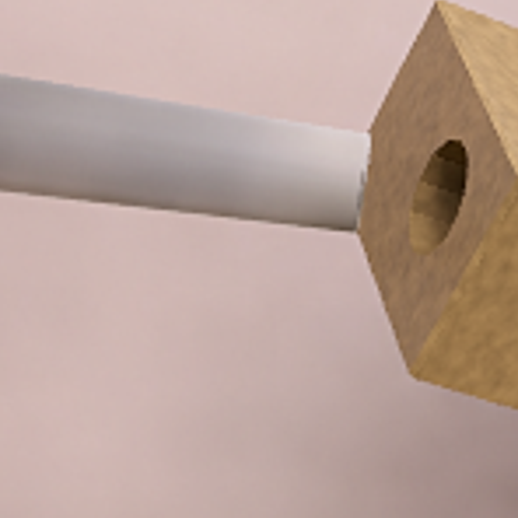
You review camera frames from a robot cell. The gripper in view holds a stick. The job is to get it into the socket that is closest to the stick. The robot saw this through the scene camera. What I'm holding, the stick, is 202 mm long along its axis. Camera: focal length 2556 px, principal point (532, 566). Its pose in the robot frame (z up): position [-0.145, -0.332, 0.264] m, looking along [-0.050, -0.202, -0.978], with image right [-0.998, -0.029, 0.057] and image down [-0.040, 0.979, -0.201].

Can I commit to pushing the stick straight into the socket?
No. Swing the stick's back end 11° toward the top of the picture and 25° toward the viewer, pivoting on its leading end. Shift the stick 0.9 mm toward the top of the picture. Then guide it straight in.

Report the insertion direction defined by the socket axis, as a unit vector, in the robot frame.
[-0.89, 0.11, -0.45]

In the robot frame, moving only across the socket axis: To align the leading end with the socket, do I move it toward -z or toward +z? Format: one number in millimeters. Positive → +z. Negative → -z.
0.0

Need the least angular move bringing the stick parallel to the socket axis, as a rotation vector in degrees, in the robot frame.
[-3, -27, -1]

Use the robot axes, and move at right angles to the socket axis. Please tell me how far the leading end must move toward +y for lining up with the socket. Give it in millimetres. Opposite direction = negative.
-1.0
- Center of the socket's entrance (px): (437, 197)
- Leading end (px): (362, 184)
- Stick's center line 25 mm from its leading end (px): (47, 140)
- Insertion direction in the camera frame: [0.86, 0.23, 0.46]
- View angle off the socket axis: 67°
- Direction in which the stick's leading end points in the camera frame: [0.99, 0.13, 0.02]
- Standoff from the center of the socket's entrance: 6.7 mm
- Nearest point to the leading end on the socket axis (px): (364, 172)
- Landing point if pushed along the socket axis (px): (436, 209)
